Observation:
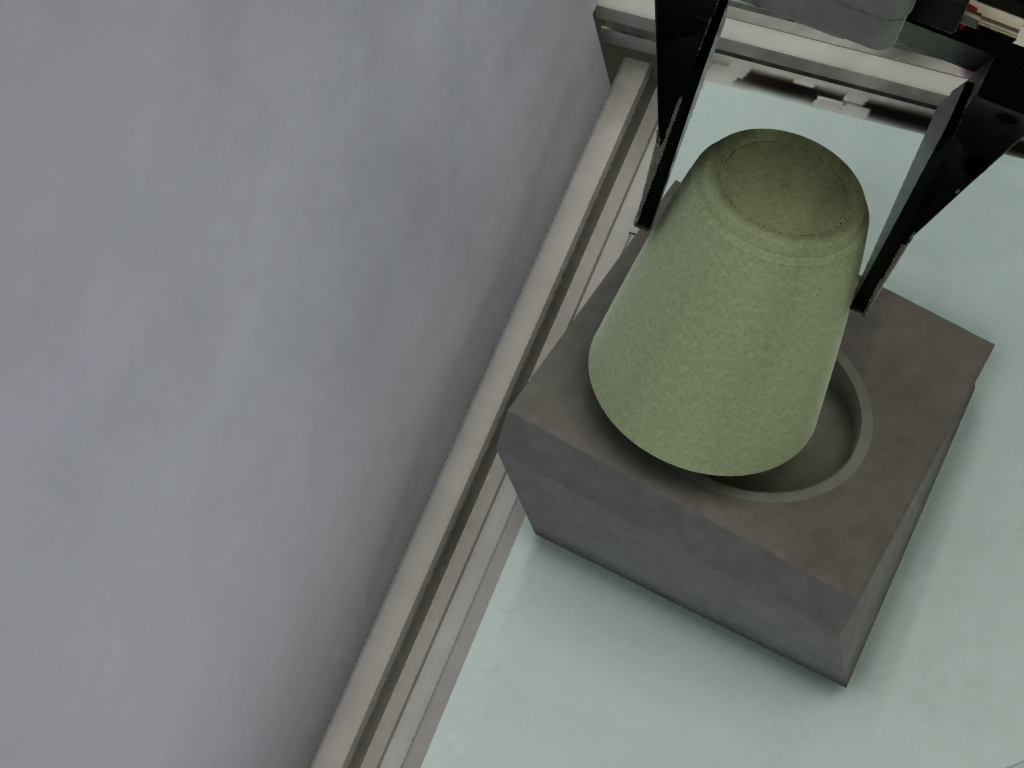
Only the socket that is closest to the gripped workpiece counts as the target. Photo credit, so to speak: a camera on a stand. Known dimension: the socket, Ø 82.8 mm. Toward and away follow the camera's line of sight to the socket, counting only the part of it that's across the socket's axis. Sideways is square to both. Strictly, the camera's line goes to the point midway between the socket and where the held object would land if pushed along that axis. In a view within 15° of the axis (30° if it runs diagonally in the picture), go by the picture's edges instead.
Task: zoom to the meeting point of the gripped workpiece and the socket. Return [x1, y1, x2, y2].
[420, 70, 930, 580]
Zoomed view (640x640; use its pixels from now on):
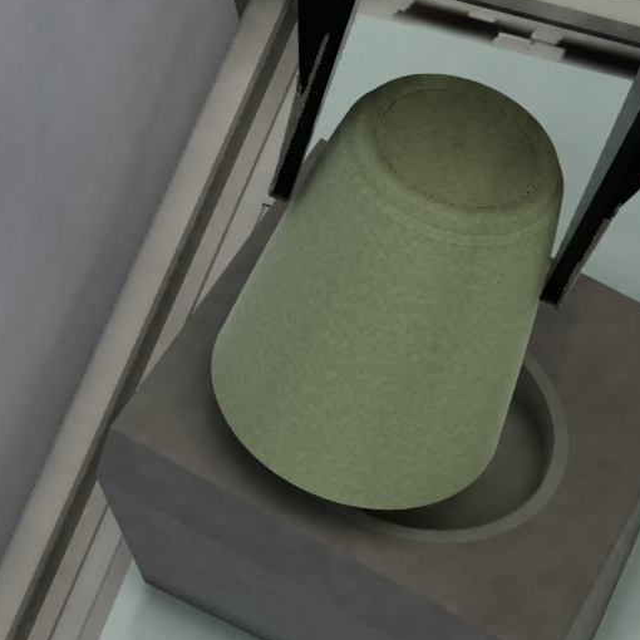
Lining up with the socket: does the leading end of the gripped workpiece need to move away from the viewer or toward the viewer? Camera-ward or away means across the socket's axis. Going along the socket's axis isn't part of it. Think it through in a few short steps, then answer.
Leading end at [356, 392], socket at [411, 410]
Gap along the axis ≈ 11.9 mm
Pushed straight in, it lands at [345, 419]
Its miss has a component of 34.1 px toward the viewer
Scale that way ≈ 2.66 px/mm
Offset = 34.1 / 2.66 = 12.8 mm
Answer: away
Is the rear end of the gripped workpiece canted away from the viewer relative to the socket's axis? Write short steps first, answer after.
If it were straight, the gripped workpiece would be seen about 42° from end-on
It's seen about 44° from end-on
Its rear end leans 44 - 42 = 2° away from the viewer, so its leading end points toward the viewer
Answer: yes
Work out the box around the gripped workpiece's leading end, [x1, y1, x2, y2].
[211, 282, 499, 510]
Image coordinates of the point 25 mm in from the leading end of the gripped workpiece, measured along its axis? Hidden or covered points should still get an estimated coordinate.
[381, 332]
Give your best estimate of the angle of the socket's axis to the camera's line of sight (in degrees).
43
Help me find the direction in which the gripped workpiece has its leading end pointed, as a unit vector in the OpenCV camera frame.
[-0.20, 0.64, 0.74]
